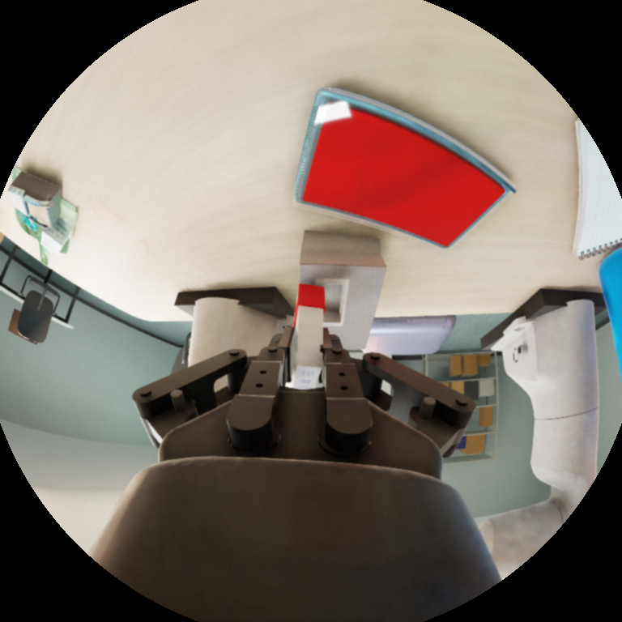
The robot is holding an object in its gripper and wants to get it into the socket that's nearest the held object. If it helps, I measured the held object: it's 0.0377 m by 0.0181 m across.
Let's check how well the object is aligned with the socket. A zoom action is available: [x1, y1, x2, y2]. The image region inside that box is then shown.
[210, 260, 400, 450]
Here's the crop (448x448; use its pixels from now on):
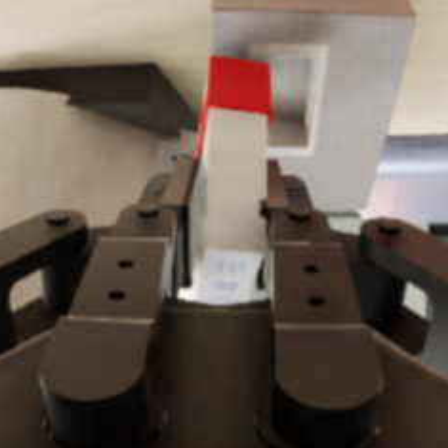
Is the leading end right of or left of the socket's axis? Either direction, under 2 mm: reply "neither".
left
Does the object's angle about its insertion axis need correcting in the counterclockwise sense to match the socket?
Yes.
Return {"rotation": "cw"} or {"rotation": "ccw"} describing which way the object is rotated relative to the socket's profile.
{"rotation": "cw"}
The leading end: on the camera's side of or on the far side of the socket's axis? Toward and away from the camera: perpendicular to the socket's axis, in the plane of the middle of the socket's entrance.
camera's side
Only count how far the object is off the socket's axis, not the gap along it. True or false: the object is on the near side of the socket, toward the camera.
True
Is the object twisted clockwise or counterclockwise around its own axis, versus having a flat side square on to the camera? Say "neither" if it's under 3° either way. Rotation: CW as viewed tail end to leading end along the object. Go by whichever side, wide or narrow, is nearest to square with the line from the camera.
clockwise
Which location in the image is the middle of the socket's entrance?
(283,104)
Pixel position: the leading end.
(230,105)
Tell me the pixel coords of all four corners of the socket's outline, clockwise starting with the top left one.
(255,54), (320,55), (308,147), (251,147)
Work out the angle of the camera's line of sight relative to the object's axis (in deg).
41°
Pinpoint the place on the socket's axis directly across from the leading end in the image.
(284,112)
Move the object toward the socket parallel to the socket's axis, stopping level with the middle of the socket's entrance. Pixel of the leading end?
(231,97)
